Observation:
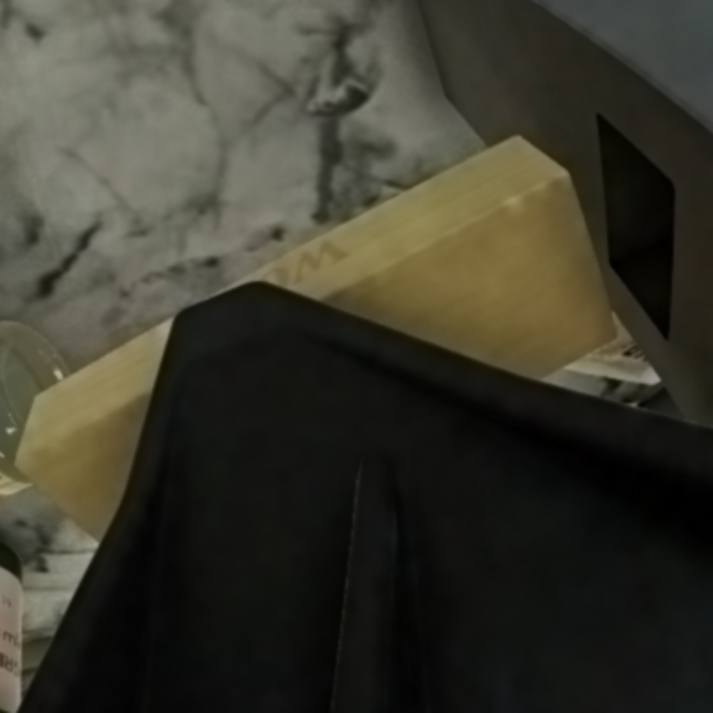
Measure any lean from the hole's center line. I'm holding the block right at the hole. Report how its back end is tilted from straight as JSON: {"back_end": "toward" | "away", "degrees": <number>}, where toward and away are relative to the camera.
{"back_end": "away", "degrees": 3}
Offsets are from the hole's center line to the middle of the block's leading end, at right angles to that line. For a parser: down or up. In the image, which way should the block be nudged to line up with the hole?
down
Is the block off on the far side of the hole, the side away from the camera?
No
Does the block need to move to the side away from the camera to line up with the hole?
Yes
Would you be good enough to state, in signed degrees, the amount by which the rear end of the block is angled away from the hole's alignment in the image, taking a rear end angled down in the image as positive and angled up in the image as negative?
+5°
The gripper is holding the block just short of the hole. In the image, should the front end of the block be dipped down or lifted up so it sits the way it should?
down
